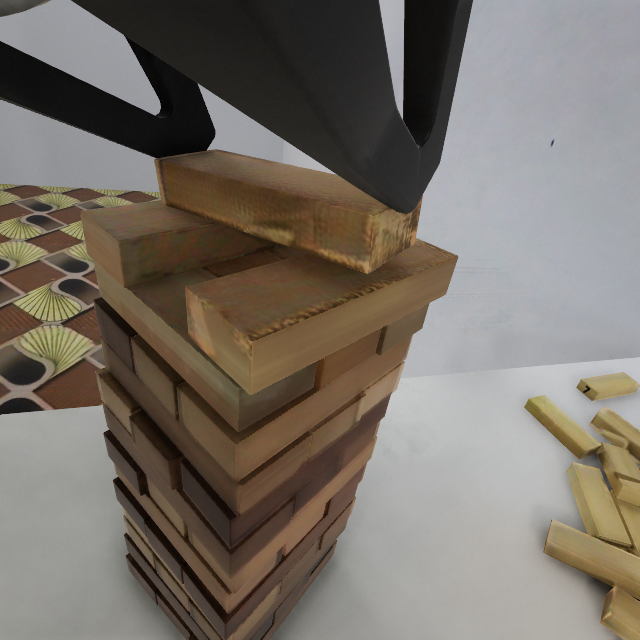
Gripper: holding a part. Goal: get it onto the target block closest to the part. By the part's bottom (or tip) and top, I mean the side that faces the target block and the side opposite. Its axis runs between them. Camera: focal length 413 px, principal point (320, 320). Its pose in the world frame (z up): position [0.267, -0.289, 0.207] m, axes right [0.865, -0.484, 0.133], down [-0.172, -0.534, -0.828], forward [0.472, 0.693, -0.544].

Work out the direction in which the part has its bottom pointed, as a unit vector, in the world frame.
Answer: [0.07, -0.06, -1.00]

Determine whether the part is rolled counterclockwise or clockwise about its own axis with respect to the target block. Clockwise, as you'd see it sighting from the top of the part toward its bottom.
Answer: counterclockwise

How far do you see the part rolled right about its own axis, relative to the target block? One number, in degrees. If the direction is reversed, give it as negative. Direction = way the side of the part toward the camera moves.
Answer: +8

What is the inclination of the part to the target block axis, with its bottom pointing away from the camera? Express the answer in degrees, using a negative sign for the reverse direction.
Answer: -1

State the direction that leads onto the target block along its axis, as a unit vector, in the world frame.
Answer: [0.00, 0.00, -1.00]

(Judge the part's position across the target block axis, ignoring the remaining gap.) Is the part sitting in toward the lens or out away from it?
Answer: out

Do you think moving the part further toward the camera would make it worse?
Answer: No
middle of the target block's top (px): (269, 276)
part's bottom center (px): (277, 222)
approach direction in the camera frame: [-0.13, 0.83, 0.54]
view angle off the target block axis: 62°
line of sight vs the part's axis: 71°
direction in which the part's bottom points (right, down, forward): [-0.04, 0.84, 0.53]
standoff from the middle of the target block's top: 15.5 mm
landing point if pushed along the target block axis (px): (273, 275)
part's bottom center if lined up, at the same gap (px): (272, 223)
